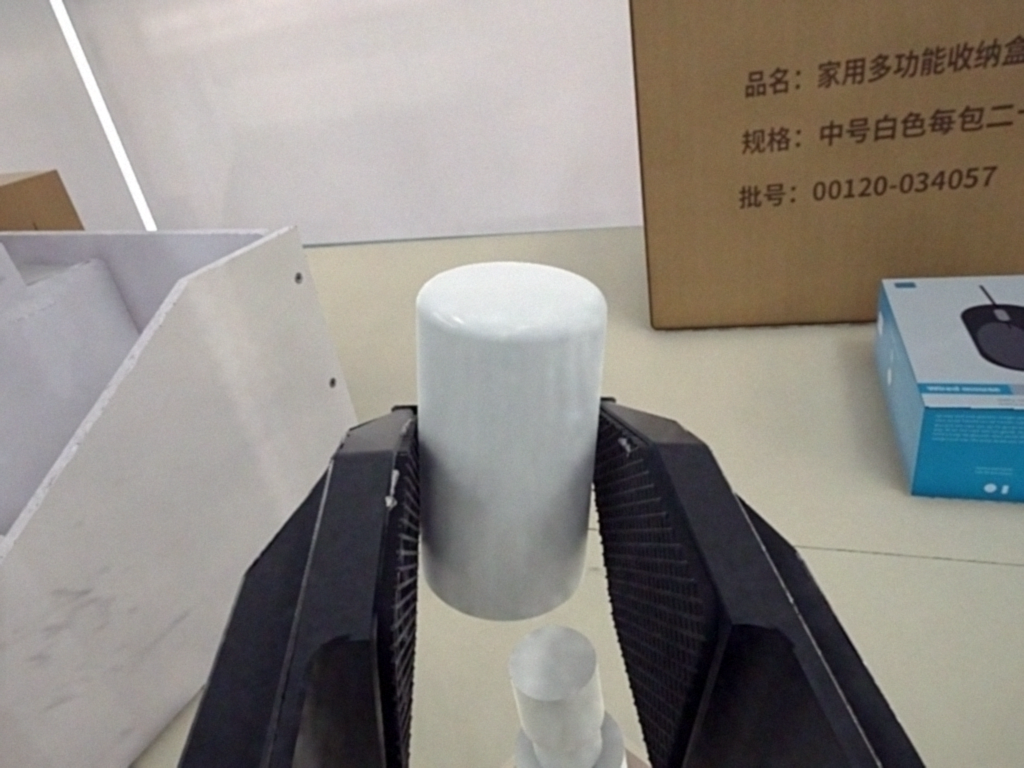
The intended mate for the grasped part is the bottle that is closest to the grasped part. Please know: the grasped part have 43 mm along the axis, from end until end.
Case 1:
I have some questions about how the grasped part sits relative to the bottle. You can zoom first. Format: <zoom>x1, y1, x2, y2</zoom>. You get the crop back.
<zoom>190, 198, 760, 768</zoom>
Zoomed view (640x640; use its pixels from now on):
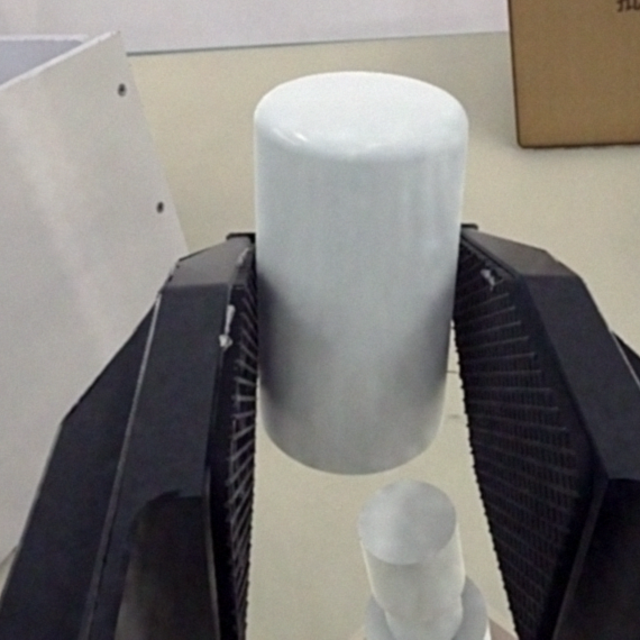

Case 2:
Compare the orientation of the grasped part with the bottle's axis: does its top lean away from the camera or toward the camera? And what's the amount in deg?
away, 1°

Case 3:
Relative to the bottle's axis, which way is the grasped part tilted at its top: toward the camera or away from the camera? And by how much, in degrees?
away, 1°

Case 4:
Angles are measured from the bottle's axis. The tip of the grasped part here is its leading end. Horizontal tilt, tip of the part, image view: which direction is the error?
Left

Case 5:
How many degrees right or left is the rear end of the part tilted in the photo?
11° right.

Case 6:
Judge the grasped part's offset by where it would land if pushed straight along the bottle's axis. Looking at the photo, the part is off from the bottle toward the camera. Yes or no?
No

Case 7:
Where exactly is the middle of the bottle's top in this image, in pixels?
(405,516)

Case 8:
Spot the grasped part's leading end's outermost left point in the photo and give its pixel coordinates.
(259,413)

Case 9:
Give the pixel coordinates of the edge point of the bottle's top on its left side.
(356,527)

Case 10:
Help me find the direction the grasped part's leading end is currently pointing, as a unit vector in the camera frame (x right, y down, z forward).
[-0.03, 0.89, 0.46]

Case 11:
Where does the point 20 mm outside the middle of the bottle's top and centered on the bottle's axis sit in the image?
(386,414)

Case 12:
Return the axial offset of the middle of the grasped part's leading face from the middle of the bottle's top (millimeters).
21.6 mm

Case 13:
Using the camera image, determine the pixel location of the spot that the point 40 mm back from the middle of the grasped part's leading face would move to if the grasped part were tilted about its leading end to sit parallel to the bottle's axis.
(291,131)

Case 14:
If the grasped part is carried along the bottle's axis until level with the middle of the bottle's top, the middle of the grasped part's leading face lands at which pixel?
(375,517)

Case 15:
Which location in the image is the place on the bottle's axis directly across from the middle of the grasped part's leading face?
(384,405)
